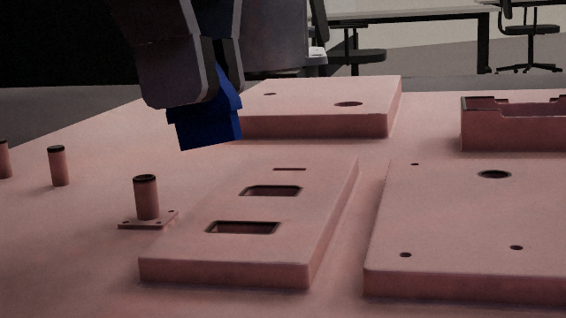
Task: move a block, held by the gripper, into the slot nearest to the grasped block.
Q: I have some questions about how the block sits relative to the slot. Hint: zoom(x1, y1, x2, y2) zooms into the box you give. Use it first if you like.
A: zoom(90, 90, 310, 310)
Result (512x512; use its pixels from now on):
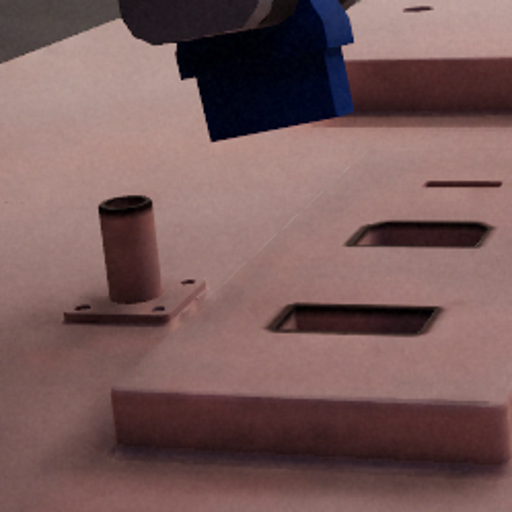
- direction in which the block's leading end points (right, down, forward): [0.21, 0.97, 0.09]
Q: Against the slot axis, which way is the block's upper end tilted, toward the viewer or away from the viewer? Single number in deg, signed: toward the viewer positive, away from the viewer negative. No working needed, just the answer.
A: -10
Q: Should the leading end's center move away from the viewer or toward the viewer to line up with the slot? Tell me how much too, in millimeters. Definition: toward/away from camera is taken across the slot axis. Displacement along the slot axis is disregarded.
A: 1.1 mm away
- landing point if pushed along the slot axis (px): (301, 326)
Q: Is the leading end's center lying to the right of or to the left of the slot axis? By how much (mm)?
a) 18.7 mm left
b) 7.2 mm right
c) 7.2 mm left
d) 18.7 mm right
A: c
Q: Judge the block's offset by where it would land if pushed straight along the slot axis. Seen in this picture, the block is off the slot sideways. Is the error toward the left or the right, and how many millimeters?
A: Toward the left, 7.2 mm
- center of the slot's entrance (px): (354, 318)
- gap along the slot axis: 27.4 mm
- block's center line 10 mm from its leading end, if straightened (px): (275, 51)
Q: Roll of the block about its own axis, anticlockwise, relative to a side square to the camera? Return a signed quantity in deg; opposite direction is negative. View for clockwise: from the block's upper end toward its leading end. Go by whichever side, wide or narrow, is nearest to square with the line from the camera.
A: -23
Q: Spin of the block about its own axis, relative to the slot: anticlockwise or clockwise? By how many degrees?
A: 2° clockwise
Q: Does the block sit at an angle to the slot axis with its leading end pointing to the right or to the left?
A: right
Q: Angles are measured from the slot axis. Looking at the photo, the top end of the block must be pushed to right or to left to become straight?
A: right
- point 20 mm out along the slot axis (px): (342, 176)
